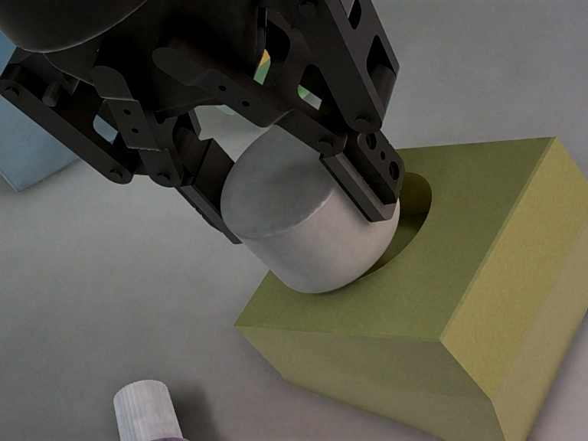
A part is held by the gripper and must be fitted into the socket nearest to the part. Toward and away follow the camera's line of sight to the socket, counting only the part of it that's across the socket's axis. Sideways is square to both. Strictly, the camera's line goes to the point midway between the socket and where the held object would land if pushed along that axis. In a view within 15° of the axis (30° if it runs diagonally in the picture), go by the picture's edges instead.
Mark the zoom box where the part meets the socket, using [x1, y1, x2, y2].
[180, 100, 450, 370]
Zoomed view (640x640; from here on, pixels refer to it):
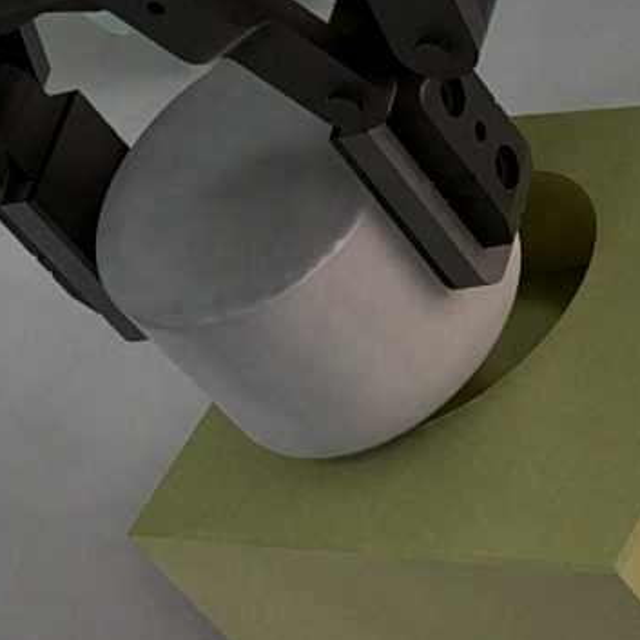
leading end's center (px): (371, 314)
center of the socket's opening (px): (447, 299)
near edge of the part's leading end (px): (448, 405)
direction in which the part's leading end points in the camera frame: [0.53, 0.56, 0.63]
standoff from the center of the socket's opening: 7 mm
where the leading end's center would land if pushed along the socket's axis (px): (395, 341)
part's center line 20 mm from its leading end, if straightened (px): (297, 228)

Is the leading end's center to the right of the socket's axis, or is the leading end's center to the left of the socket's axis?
left

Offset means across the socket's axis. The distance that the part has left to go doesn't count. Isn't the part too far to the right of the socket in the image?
No

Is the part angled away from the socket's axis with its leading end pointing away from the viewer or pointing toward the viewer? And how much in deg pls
10° away

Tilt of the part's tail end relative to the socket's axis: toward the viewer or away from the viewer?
toward
